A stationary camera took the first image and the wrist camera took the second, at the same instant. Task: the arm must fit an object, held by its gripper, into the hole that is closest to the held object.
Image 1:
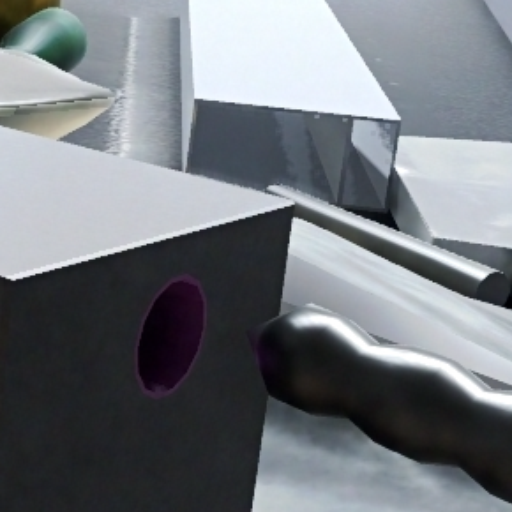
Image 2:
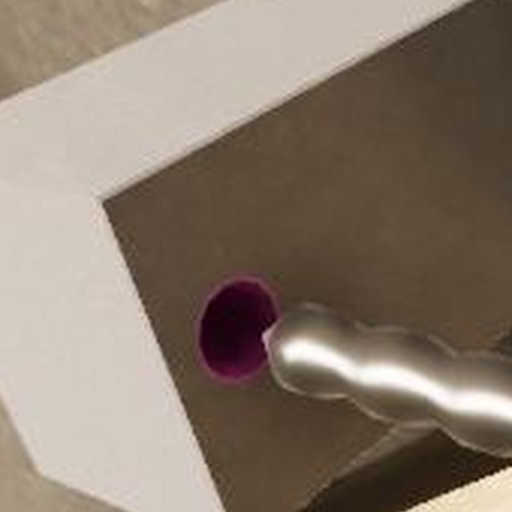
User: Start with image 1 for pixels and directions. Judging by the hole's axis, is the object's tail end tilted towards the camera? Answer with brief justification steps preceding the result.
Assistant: If it were straight, the object would be seen about 62° from end-on
It's seen about 59° from end-on
Its tail end leans 62 - 59 = 3° towards the camera, so its leading end points away from the camera
So: yes
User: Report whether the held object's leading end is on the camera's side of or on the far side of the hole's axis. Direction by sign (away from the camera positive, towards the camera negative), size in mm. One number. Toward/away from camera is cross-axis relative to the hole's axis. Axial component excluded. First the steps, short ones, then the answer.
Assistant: Image 1: leading end at (245, 331), hole at (171, 336)
Image 2: leading end at (262, 335), hole at (239, 330)
Let g be the gap along the axis, d the offset away from image 1's camera, and s the offset downward in image 1
s ≈ -2.7 mm
In image 1 it looks 6.8 mm out along the axis: 0.87 g + 0.5 d = 6.8
In image 2 it looks -0.1 mm across the axis (down is positive): -0.93 d - 0.37 s = -0.1
Solving: g = 7.1 mm, d = 1.2 mm
So: 1.2
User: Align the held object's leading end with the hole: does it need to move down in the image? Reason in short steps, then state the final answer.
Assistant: Leading end at (245, 331), hole at (171, 336)
Gap along the axis ≈ 7.1 mm
Pushed straight in, it lands at (185, 312)
Its miss has a component of 27.1 px up in the image
Scale that way ≈ 9.92 px/mm
Offset = 27.1 / 9.92 = 2.7 mm
So: yes
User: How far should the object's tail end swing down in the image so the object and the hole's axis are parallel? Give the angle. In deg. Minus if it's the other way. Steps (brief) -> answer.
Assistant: Leading end at (245, 331)
20 mm back along its center line: (419, 404)
If it were straight, that would be at (430, 388)
The difference has a component of 18.8 px down in the image
At about 10.87 px/mm, that's 18.8 / 10.87 = 1.7 mm
Its tail end leans asin(1.7 / 20) = 5° that way, so its leading end points up in the image
So: -5
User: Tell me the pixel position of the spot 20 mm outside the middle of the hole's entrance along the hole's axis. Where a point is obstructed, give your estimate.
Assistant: (348, 393)
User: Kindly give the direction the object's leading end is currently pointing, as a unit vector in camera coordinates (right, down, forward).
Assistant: [-0.72, -0.31, 0.62]
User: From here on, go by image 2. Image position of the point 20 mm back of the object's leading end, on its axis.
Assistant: (401, 376)
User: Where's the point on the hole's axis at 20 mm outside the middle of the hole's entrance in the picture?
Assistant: (360, 362)
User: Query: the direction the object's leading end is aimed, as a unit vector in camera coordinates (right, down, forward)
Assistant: [-0.84, -0.25, 0.48]
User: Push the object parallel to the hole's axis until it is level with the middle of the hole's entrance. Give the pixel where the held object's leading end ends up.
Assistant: (220, 324)
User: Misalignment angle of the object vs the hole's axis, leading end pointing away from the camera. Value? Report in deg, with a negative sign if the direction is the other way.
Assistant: -6
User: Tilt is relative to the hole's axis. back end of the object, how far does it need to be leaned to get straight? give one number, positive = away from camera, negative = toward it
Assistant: -6°
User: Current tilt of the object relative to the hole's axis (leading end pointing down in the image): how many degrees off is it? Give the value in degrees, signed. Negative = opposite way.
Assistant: -1
